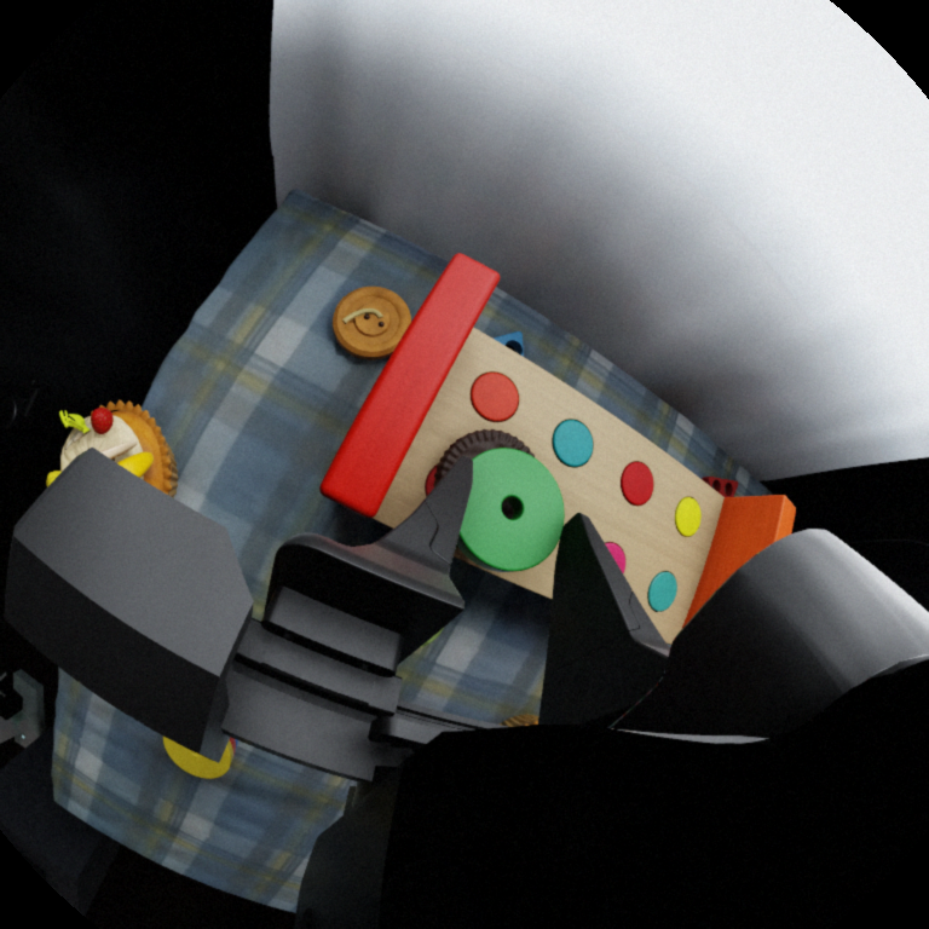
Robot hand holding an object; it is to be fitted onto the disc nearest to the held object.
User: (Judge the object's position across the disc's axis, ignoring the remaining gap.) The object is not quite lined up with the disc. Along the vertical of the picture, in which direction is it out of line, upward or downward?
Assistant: Downward
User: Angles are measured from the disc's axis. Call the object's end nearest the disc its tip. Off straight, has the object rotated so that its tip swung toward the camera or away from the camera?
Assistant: Toward the camera
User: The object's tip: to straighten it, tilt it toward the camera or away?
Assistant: Away, by 5°.
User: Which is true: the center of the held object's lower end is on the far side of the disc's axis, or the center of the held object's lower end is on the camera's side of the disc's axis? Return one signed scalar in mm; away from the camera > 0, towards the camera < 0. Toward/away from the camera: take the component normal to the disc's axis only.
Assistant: -2.6
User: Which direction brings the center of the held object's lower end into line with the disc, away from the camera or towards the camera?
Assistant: away
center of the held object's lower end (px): (502, 511)
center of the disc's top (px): (493, 485)
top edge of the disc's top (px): (492, 429)
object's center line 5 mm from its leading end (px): (509, 509)
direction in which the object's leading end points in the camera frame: [-0.35, 0.27, 0.90]
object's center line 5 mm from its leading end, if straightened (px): (508, 512)
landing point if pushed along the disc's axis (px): (487, 510)
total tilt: 12°
